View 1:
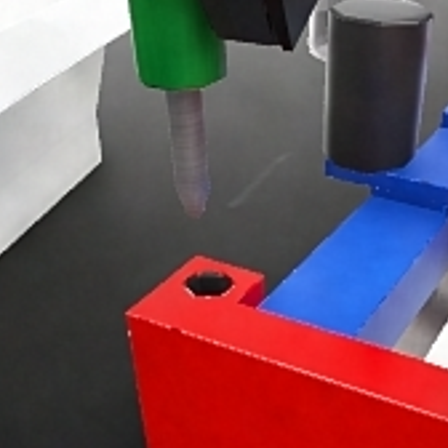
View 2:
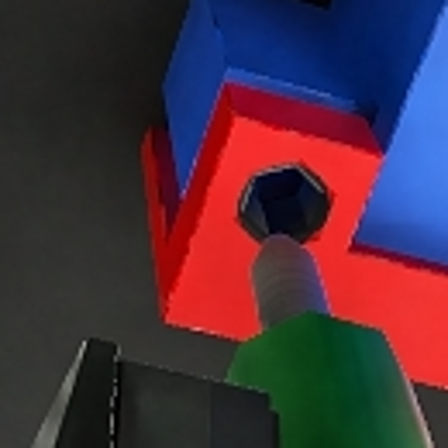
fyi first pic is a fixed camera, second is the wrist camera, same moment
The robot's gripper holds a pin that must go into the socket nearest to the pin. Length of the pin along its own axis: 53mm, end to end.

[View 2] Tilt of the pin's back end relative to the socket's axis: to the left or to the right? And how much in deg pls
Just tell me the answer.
Left, 1 degree
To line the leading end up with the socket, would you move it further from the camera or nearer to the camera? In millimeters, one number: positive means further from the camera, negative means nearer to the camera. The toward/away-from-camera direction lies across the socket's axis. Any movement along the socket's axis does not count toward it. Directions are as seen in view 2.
3
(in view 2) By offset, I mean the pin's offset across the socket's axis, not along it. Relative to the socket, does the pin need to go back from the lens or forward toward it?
Back from the lens, 3 mm.
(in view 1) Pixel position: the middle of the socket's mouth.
(209, 283)
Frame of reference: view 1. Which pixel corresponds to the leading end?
(195, 214)
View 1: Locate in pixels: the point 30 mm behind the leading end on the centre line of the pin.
(178, 38)
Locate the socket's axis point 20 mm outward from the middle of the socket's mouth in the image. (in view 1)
(202, 185)
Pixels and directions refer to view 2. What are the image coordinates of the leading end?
(277, 246)
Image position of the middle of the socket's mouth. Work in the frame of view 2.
(284, 206)
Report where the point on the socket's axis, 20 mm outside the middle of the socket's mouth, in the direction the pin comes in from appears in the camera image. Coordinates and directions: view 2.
(315, 307)
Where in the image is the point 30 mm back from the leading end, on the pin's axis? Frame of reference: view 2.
(323, 436)
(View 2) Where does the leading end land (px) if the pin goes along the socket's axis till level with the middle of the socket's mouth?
(260, 185)
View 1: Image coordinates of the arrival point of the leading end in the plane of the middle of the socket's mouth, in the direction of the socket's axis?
(199, 275)
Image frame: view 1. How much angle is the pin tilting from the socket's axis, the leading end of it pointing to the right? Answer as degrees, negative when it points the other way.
1
